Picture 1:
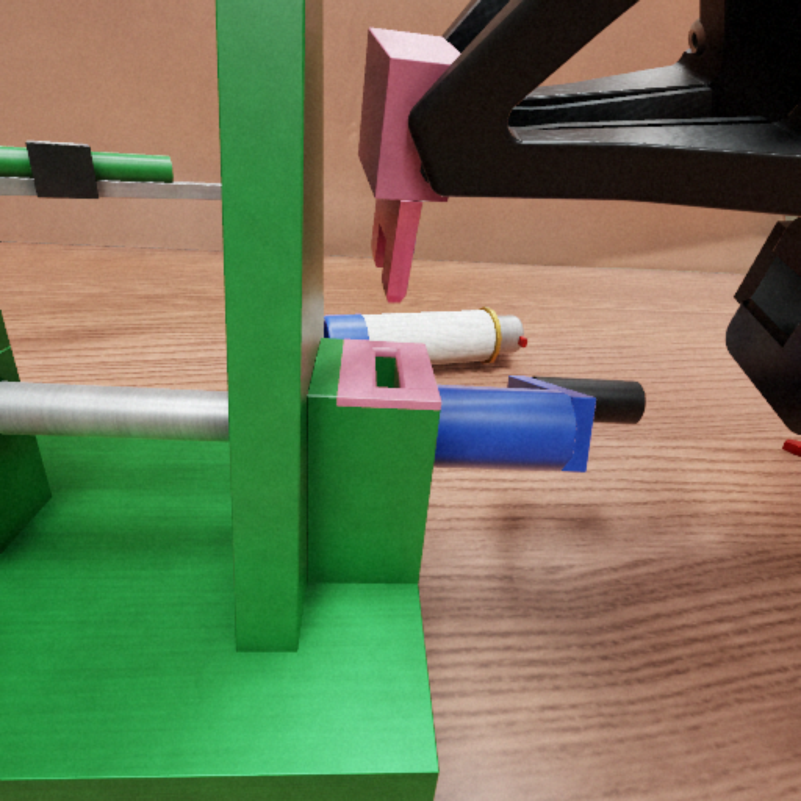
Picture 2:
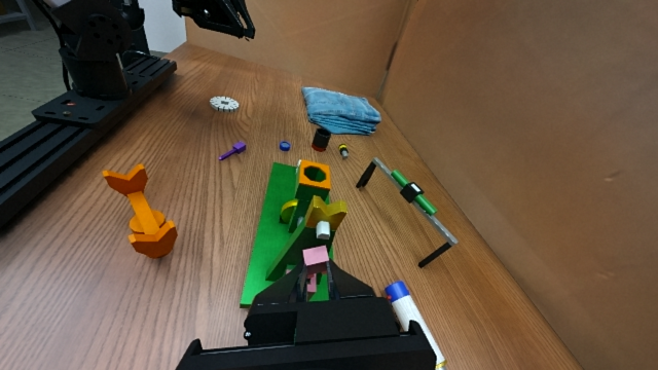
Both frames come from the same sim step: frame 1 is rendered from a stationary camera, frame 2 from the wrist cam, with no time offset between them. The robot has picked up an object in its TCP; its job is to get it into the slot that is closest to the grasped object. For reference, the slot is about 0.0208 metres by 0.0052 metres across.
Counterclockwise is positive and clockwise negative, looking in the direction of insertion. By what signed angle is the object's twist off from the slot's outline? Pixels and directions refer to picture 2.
+11°

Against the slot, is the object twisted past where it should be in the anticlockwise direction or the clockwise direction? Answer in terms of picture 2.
anticlockwise

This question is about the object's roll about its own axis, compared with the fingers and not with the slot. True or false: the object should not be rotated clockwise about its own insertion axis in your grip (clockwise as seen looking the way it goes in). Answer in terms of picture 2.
False

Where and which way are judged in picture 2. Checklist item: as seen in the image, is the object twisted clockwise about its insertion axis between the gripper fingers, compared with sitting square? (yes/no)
No

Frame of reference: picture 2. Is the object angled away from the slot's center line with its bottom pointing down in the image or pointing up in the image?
Up

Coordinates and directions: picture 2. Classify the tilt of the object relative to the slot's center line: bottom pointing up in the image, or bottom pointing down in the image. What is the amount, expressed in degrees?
4° up
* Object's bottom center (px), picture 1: [386, 280]
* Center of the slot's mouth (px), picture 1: [387, 366]
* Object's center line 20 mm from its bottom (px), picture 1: [398, 193]
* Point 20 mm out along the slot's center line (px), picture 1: [393, 274]
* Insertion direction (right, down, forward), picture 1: [-0.08, 0.89, 0.44]
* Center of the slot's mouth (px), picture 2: [301, 280]
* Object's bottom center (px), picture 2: [317, 274]
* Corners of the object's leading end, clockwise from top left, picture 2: [307, 275], [326, 270], [327, 274], [308, 278]
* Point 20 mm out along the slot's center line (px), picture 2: [305, 272]
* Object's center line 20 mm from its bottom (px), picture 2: [316, 266]
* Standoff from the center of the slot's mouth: 1.6 cm
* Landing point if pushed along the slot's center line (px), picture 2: [313, 280]
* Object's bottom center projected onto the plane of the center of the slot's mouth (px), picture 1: [381, 344]
